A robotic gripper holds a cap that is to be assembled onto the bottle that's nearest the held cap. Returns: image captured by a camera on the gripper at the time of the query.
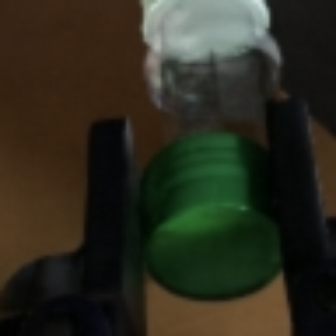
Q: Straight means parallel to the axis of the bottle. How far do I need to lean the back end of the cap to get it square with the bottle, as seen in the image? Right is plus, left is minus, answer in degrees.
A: 3°
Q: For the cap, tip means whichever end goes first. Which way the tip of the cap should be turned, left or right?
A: It should be turned to the left.
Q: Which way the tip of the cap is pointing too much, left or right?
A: It points too much to the right.
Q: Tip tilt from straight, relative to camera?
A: 17° away from the camera.
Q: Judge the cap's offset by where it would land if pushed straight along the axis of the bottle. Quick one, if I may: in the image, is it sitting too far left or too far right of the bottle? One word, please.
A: left
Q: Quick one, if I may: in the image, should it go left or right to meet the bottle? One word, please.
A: right
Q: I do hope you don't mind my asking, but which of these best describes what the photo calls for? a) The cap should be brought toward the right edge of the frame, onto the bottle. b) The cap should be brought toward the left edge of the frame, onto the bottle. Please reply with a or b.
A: a
